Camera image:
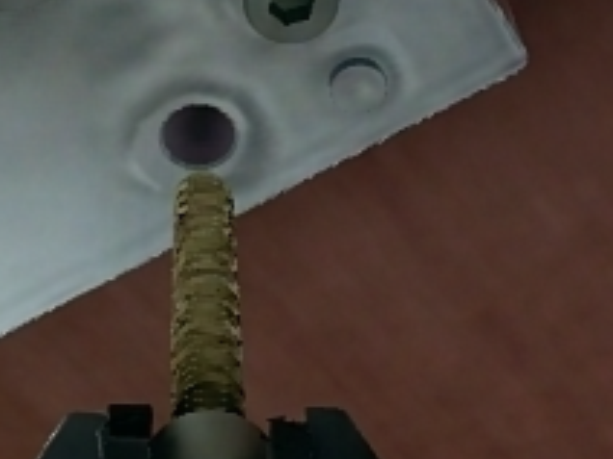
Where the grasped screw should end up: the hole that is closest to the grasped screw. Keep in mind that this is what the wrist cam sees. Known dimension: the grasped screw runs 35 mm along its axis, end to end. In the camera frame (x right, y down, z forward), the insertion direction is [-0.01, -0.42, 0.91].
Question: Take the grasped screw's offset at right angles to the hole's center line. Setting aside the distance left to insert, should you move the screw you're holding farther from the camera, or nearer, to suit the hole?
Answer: Farther

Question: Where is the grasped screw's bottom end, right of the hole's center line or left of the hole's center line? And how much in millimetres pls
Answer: right, 0.5 mm

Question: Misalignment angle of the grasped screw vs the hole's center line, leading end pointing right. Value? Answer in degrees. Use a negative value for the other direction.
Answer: -1.1

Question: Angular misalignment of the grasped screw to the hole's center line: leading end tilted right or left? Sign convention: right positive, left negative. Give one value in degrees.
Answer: -1.1

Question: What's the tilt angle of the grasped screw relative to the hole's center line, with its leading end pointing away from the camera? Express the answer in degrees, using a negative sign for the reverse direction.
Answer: +2.6

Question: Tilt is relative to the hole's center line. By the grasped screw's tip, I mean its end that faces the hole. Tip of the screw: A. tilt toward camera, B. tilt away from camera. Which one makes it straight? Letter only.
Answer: A
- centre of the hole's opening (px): (198, 137)
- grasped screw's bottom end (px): (203, 190)
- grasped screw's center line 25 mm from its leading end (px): (208, 403)
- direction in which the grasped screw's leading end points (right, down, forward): [-0.03, -0.38, 0.93]
